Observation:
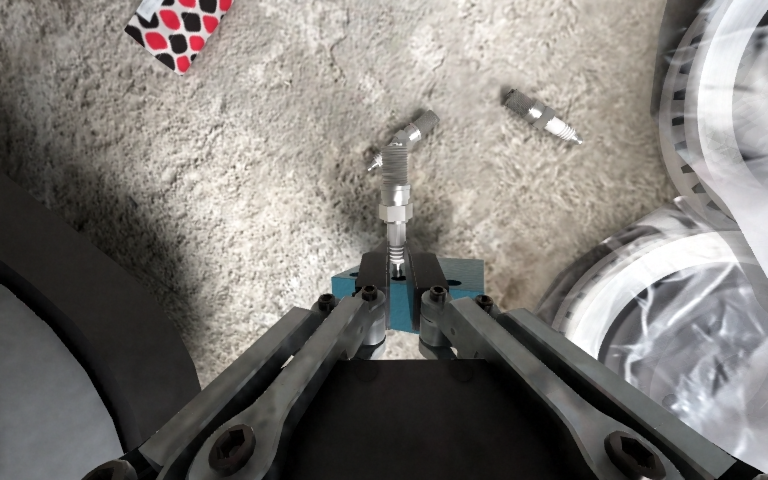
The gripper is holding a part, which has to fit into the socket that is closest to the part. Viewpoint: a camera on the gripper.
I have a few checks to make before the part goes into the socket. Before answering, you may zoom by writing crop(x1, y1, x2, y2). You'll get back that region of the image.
crop(350, 190, 450, 290)
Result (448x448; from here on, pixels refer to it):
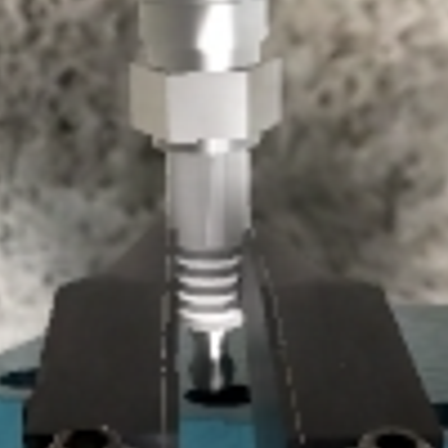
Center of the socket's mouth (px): (224, 395)
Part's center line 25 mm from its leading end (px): (208, 208)
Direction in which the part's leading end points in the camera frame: [0.04, 0.94, 0.33]
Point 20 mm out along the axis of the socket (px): (220, 250)
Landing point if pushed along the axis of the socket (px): (212, 395)
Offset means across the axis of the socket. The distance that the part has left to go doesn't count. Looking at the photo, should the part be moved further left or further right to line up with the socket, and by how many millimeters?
Further right, 1.6 mm
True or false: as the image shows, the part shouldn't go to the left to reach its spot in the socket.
True
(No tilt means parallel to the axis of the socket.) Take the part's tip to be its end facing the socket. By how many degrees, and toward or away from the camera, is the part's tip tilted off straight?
13 degrees, away from the camera.
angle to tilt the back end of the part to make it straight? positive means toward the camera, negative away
-13°
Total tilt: 13°
